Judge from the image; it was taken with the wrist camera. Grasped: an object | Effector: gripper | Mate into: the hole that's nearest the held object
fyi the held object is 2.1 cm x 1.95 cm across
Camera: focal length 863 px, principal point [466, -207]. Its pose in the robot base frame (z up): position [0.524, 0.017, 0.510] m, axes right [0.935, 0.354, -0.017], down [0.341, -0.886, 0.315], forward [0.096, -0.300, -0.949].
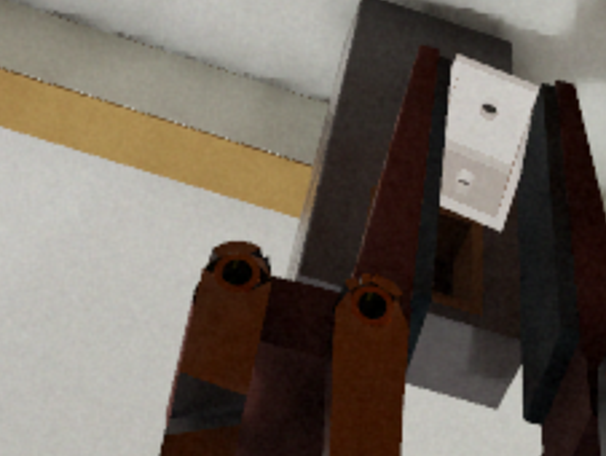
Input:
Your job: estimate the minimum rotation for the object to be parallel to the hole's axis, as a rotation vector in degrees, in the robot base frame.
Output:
[1, 0, -5]

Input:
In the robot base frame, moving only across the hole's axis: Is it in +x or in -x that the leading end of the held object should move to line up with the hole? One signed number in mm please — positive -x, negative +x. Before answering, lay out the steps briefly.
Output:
Move right ≈ -1.7 mm, along [0.96, 0.00, 0.29]
Move away from the camera ≈ 0.1 mm, along [0.29, 0.00, -0.96]
x: -1.7 × 0.96 + 0.1 × 0.29 = -1.6 mm
Answer: 1.6

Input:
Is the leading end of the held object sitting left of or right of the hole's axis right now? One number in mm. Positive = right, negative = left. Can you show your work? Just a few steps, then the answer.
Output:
Leading end at [464, 180], hole at [424, 246]
Gap along the axis ≈ 20.9 mm
Pushed straight in, it lands at [431, 250]
Its miss has a component of 7.8 px right
Scale that way ≈ 4.57 px/mm
Offset = 7.8 / 4.57 = 1.7 mm
Answer: 1.7

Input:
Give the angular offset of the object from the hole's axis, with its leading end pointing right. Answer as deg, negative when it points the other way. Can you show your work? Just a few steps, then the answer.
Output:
Leading end at [464, 180]
20 mm back along its center line: [490, 104]
If it were straight, that would be at [498, 108]
The difference has a component of 8.8 px left
At about 4.88 px/mm, that's 8.8 / 4.88 = 1.8 mm
Its back end leans asin(1.8 / 20) = 5° that way, so its leading end points right
Answer: 5

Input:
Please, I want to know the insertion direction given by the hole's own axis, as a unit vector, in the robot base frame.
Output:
[0.00, -1.00, 0.00]

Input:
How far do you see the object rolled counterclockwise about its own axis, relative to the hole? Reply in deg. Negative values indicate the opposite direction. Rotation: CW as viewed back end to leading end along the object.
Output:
-14

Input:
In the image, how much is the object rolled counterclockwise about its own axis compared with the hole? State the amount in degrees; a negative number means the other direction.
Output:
-14

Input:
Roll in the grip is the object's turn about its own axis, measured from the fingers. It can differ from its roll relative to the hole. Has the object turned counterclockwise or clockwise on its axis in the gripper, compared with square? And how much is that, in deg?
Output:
Clockwise, 12°
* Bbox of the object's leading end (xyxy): [405, 134, 518, 231]
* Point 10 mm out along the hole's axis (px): [440, 213]
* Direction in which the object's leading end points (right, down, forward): [-0.27, 0.92, 0.29]
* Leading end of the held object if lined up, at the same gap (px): [457, 175]
